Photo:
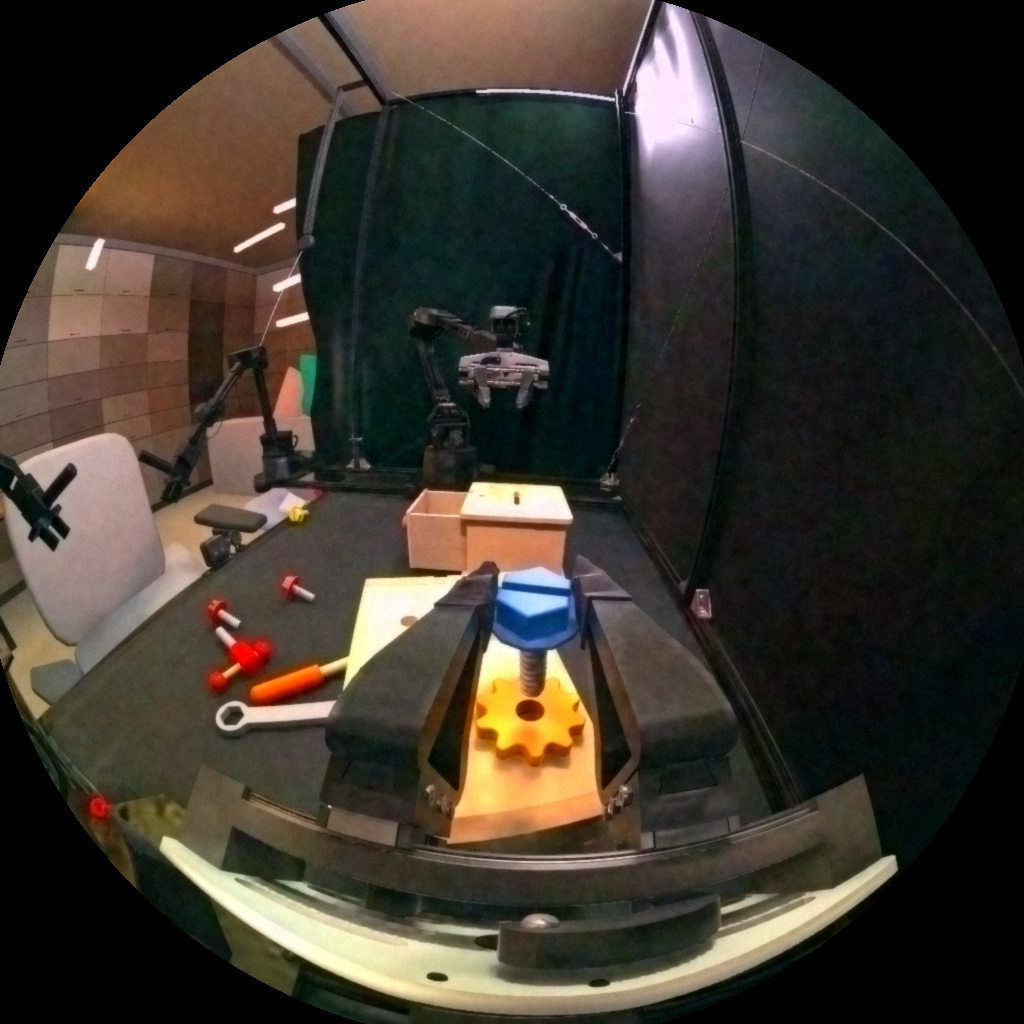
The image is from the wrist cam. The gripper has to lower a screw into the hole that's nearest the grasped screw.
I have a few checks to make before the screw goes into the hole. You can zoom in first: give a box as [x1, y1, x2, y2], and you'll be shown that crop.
[410, 560, 590, 740]
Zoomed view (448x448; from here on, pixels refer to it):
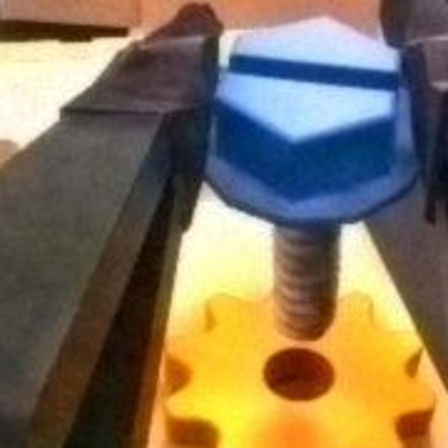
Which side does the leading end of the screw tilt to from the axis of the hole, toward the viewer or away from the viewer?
away
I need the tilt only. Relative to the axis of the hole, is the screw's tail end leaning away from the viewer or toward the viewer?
toward
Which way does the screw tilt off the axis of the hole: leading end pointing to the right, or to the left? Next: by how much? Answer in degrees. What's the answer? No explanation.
right, 3°
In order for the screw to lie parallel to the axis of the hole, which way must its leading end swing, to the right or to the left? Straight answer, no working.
left
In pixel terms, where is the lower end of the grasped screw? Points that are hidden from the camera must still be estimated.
[304, 317]
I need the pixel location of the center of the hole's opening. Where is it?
[298, 373]
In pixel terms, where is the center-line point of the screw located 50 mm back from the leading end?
[309, 119]
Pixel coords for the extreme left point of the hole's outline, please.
[263, 369]
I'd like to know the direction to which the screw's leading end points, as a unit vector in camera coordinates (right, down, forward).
[0.02, 0.88, 0.47]
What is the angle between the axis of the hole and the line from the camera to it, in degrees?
39°
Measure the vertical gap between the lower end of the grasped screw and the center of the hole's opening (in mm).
16.7 mm
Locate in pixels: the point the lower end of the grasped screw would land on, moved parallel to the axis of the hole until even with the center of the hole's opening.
[297, 373]
